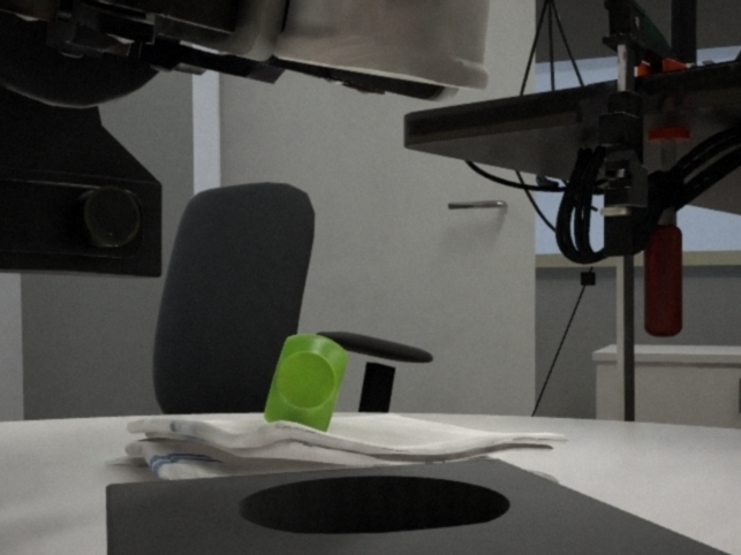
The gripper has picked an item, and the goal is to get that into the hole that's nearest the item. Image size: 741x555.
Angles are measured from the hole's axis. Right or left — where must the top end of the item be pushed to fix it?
It must be pushed to the left.
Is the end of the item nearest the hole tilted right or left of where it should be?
left
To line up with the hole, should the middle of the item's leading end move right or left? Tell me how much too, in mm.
0 mm
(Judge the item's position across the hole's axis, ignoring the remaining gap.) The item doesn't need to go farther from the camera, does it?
No, it doesn't.
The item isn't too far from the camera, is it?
Yes, it is.
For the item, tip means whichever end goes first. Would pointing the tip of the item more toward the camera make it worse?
No
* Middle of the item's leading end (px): (371, 74)
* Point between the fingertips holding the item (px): (379, 21)
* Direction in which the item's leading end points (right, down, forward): [-0.17, 0.95, 0.25]
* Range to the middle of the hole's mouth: 16.0 cm
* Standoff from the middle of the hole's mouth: 77 mm
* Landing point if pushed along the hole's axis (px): (374, 470)
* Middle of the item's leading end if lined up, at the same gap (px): (371, 35)
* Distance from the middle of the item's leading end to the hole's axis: 28 mm
